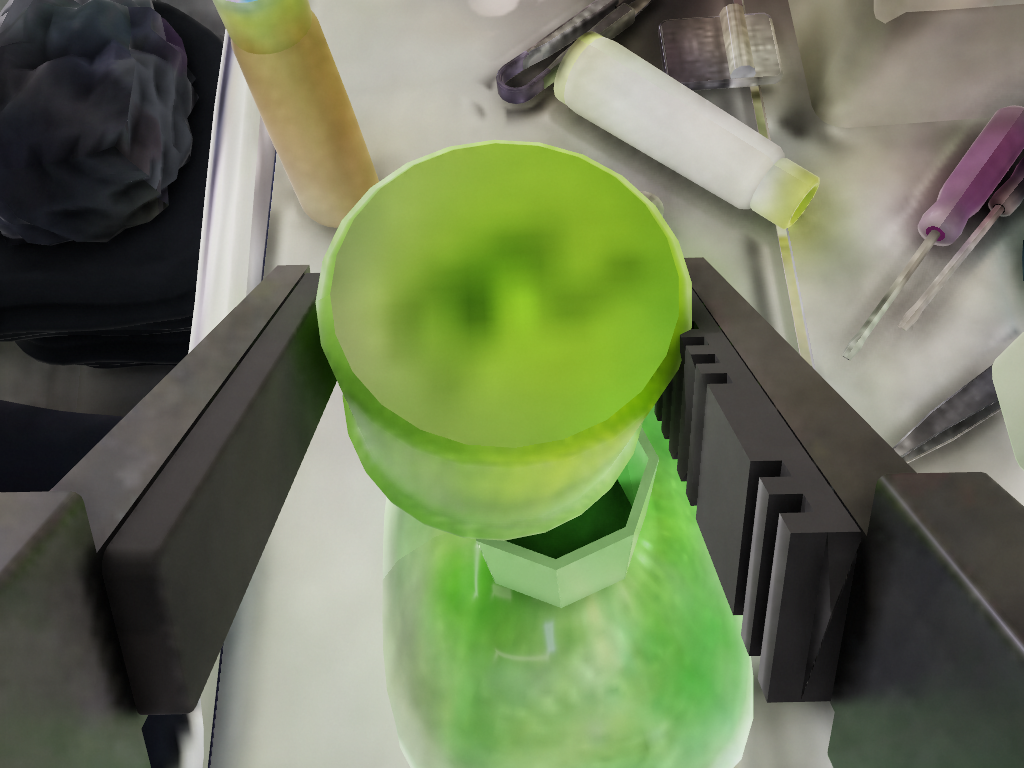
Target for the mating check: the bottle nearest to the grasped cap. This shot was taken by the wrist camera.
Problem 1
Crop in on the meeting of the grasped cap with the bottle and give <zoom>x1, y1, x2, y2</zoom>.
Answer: <zoom>300, 60, 820, 580</zoom>
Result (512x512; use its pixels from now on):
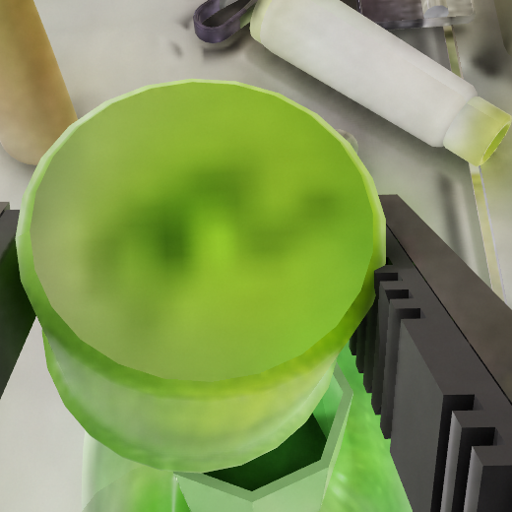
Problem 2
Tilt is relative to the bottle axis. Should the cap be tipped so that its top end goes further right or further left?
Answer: left
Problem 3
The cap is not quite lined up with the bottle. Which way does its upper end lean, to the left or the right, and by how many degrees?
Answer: To the right, 3.2°
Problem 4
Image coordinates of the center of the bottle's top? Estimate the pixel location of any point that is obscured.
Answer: (247, 396)
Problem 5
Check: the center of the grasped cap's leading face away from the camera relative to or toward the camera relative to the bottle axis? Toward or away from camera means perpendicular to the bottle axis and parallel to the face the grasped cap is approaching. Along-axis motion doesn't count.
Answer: Away
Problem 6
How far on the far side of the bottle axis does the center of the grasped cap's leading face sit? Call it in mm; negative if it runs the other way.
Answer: 3.1
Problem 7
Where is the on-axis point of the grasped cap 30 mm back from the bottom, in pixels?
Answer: (183, 219)
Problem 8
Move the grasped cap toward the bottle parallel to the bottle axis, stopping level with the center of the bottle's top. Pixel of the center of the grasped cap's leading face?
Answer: (202, 383)
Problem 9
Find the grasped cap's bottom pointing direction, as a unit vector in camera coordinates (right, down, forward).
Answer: [0.00, 0.36, 0.93]
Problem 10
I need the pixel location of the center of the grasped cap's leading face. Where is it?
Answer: (191, 329)
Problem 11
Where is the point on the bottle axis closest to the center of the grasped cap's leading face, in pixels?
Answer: (243, 344)
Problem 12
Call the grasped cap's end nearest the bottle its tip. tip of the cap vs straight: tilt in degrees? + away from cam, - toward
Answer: +4.0°
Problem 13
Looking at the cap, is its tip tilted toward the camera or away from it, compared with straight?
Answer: away
